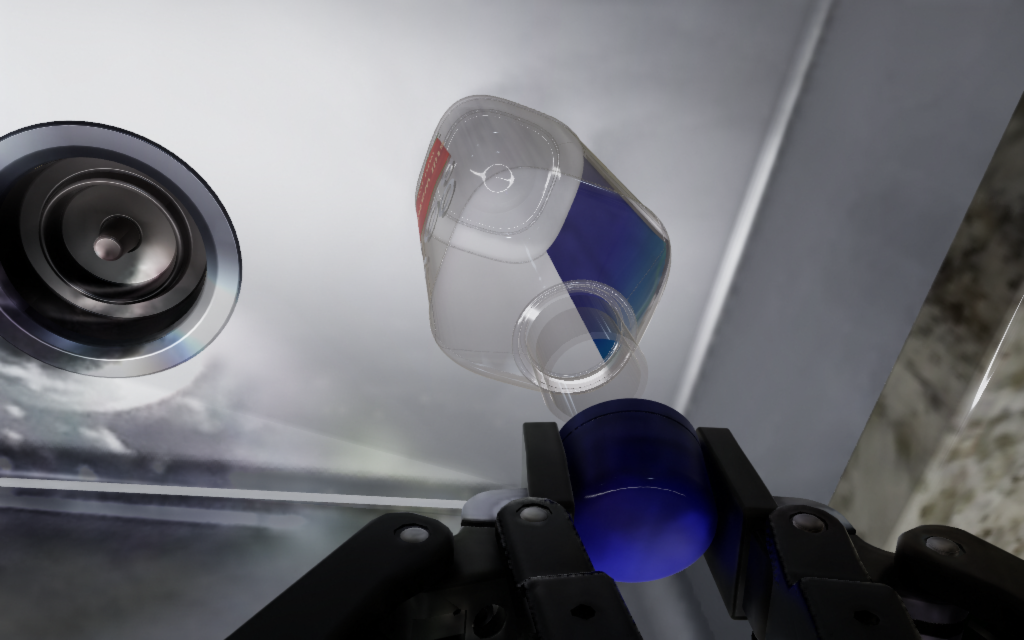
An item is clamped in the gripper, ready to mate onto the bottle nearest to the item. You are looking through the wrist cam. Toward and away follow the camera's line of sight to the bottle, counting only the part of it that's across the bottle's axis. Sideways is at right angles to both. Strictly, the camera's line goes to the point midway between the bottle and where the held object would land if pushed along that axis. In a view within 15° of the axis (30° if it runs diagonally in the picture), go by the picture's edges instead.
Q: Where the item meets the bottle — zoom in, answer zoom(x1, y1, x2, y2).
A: zoom(410, 270, 780, 640)
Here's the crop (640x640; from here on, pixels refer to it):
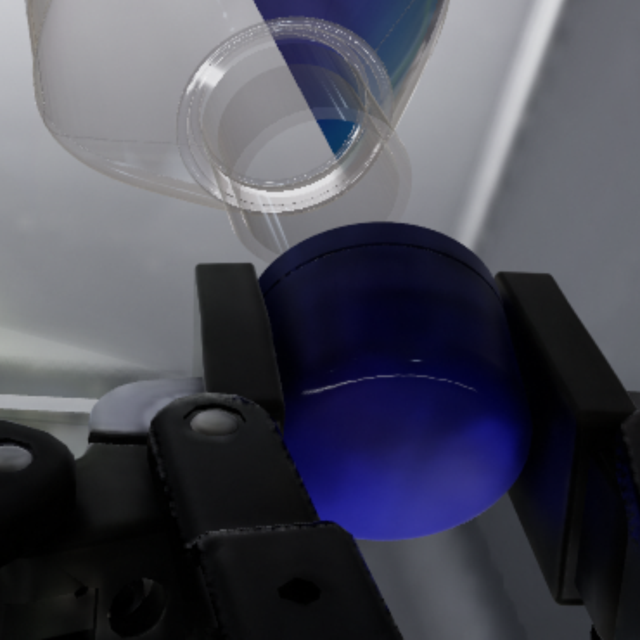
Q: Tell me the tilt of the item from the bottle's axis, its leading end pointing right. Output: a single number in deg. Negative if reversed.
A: 11
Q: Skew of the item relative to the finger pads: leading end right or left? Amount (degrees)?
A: 1° right
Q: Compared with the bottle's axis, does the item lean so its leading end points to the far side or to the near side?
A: Near side
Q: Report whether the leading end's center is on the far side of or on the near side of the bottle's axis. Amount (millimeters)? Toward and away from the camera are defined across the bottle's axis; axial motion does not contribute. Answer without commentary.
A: 6.4 mm to the far side
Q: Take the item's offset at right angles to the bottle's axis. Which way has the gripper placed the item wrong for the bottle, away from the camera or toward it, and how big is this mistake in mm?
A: Away from the camera, 6.4 mm.
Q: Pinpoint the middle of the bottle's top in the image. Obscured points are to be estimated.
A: (320, 191)
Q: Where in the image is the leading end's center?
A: (371, 320)
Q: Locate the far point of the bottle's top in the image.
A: (353, 262)
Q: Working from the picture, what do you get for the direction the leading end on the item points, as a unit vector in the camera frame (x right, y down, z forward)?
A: [0.00, -0.55, 0.83]
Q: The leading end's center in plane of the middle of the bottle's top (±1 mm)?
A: No
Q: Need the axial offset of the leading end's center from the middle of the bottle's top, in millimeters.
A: 20.5
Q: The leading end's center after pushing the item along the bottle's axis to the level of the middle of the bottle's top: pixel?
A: (329, 230)
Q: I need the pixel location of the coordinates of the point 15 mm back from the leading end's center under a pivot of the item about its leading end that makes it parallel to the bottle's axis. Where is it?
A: (408, 398)
